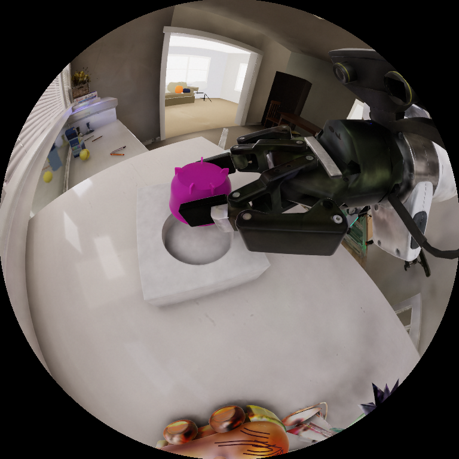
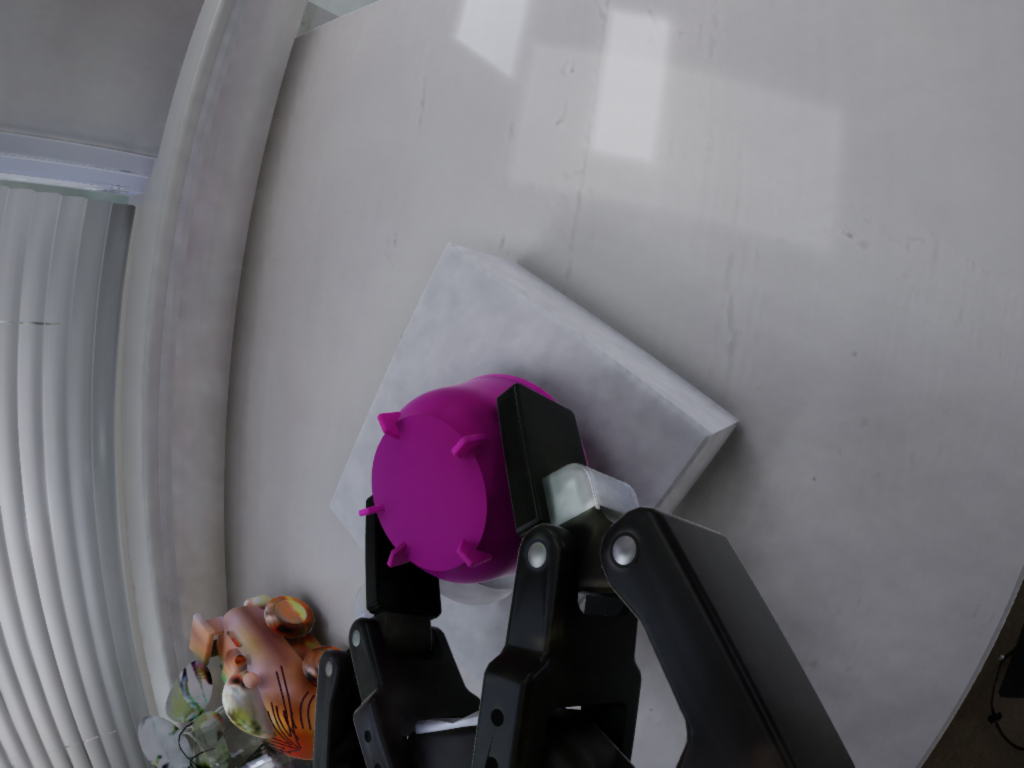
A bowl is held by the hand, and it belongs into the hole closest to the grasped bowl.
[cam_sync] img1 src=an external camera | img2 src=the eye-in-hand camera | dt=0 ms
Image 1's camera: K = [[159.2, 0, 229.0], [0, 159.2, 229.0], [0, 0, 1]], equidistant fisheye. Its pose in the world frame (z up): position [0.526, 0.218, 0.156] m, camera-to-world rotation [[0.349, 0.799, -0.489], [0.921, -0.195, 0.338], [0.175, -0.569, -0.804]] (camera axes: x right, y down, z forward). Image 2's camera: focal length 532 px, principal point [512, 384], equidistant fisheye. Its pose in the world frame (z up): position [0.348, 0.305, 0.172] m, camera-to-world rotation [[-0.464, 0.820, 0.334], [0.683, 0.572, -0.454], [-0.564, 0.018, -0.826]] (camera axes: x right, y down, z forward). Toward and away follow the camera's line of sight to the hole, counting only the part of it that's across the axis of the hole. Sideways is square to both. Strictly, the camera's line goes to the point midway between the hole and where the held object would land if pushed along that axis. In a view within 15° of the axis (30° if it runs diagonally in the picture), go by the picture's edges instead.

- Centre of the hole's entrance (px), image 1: [197, 230]
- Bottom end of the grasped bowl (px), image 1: [200, 201]
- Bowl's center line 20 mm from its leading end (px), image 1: [201, 185]
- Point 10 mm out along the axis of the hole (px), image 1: [197, 224]
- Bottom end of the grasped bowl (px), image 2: [498, 476]
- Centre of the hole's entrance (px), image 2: [455, 515]
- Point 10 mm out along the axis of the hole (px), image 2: [435, 522]
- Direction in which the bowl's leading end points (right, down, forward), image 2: [0.57, -0.01, 0.82]
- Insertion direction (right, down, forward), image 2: [0.56, -0.02, 0.83]
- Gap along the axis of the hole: 7 mm
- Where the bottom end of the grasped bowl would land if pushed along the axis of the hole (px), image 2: [512, 472]
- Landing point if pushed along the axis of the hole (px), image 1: [200, 206]
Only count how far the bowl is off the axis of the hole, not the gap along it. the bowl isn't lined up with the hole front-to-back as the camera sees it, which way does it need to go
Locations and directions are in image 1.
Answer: forward, toward the camera
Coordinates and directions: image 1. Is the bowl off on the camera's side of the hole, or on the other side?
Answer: the other side
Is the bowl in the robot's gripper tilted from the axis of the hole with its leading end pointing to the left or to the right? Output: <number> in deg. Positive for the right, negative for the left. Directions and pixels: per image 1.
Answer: 1
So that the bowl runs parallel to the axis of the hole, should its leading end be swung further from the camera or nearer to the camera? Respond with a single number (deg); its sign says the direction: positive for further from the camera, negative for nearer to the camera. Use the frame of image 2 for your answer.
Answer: 0
